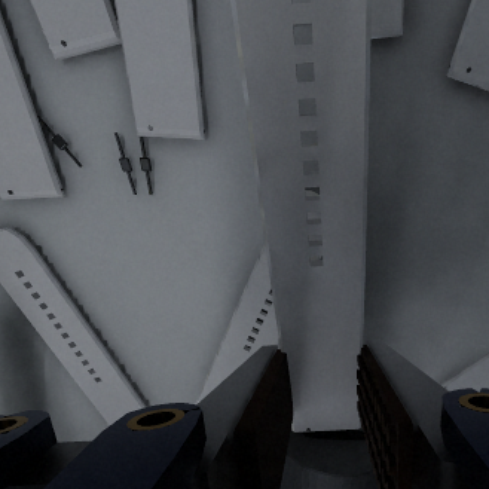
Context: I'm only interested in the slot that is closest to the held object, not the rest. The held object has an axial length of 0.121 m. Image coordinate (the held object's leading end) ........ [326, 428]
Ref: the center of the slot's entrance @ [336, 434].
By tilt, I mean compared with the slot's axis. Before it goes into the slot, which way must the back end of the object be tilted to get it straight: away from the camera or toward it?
The back end must be tilted 11.8° away from the camera.
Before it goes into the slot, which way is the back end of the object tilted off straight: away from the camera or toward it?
The back end is tilted 11.8° toward the camera.
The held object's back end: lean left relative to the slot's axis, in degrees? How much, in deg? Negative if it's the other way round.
6.6
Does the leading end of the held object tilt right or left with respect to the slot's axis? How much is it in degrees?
6.6° right
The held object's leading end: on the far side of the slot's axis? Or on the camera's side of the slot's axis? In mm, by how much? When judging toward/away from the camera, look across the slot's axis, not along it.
1.3 mm to the camera's side
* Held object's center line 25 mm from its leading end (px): [322, 366]
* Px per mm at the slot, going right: 3.1
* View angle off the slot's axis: 52.9°
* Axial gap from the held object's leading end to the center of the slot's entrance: 2.8 mm
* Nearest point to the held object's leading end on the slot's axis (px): [337, 427]
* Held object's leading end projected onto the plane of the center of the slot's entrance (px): [325, 435]
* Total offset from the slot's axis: 3.8 mm
